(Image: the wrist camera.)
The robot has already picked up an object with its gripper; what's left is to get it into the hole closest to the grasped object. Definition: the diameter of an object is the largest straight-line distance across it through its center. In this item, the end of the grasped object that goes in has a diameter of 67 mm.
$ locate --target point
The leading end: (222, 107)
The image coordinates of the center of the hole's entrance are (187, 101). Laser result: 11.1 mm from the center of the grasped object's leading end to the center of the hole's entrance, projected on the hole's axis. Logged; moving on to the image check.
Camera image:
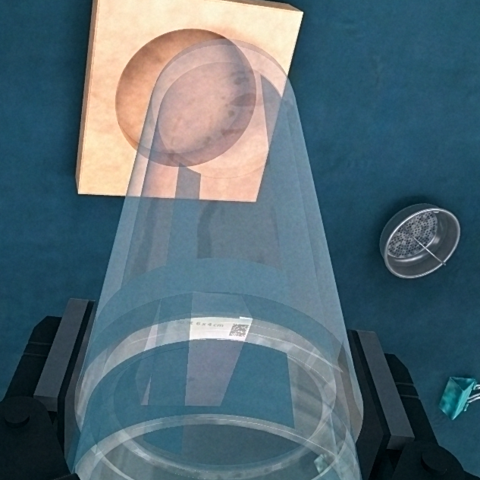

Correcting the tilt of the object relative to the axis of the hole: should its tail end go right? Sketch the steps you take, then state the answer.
Leading end at (222, 107)
50 mm back along its center line: (221, 161)
If it were straight, that would be at (256, 150)
The difference has a component of 33.7 px left
At about 2.41 px/mm, that's 33.7 / 2.41 = 14.0 mm
Its tail end leans asin(14.0 / 50) = 16° that way, so its leading end points right
=> Yes

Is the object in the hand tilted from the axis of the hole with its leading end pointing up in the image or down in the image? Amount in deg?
5° up
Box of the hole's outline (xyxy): [115, 28, 256, 166]
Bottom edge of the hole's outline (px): (187, 166)
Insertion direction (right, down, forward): [-0.23, -0.47, 0.85]
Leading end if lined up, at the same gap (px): (192, 109)
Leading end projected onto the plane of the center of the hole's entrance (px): (216, 99)
